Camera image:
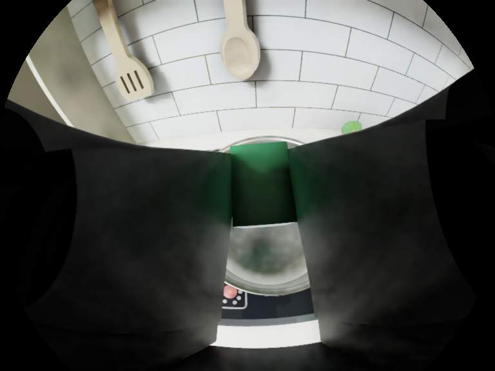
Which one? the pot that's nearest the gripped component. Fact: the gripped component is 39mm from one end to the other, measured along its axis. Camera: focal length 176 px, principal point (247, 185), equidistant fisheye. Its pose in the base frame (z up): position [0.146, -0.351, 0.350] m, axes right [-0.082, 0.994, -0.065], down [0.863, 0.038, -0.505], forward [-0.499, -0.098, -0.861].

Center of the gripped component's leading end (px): (261, 198)
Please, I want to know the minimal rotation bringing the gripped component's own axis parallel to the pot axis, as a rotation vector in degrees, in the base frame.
[0, -16, 0]
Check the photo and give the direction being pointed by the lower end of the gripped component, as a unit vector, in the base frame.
[-0.27, 0.00, -0.96]
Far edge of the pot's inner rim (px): (275, 137)
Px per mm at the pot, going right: 1.5
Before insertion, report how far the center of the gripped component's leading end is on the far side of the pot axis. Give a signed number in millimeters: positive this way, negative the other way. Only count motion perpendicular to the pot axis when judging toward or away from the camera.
-2.0
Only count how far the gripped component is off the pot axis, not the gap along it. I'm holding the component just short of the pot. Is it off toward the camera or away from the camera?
It's off toward the camera.
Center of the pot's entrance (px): (272, 200)
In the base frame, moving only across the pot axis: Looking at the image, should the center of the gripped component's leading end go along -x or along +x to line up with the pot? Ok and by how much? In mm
1.7 mm -x
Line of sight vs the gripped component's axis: 11°
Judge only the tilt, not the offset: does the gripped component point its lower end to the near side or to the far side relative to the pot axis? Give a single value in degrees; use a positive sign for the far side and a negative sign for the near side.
16
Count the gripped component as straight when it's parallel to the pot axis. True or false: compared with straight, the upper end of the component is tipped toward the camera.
True
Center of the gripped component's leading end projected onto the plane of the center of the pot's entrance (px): (261, 201)
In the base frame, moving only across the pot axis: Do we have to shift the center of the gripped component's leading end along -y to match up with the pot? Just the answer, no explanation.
No
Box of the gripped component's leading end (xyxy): [239, 169, 285, 228]
